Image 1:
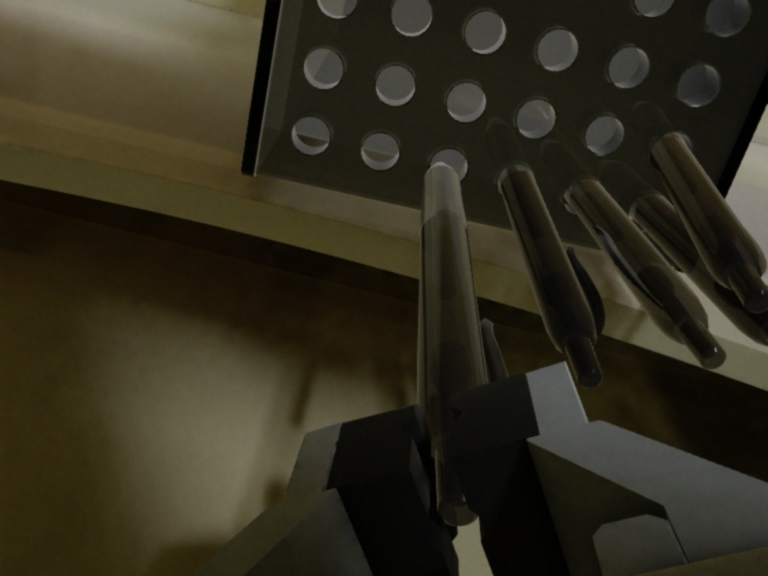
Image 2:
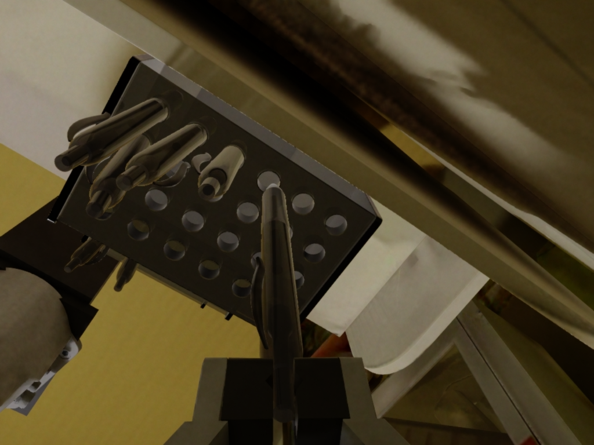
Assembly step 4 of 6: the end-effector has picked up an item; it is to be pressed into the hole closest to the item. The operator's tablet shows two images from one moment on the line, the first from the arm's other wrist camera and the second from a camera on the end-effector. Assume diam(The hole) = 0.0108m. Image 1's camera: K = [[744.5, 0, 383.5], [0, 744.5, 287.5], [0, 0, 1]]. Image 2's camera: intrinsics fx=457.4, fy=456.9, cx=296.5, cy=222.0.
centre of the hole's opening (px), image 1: (448, 167)
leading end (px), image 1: (440, 167)
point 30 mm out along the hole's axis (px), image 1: (454, 202)
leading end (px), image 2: (273, 186)
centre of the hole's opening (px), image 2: (268, 182)
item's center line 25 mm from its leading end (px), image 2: (274, 204)
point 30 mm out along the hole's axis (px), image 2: (267, 202)
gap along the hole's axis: 2.0 mm
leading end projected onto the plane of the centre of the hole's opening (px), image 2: (273, 185)
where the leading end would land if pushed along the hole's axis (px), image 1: (439, 165)
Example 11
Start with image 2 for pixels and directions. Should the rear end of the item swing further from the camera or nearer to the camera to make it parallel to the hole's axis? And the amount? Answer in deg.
1° nearer
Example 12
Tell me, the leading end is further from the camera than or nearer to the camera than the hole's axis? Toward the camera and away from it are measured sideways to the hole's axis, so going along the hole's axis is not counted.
further
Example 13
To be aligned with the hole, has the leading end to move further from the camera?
no
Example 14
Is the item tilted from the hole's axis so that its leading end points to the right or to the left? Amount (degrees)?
1° left
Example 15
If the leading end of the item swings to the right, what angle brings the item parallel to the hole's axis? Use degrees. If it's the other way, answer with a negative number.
1
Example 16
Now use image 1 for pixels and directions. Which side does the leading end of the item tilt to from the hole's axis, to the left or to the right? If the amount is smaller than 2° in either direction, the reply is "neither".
neither
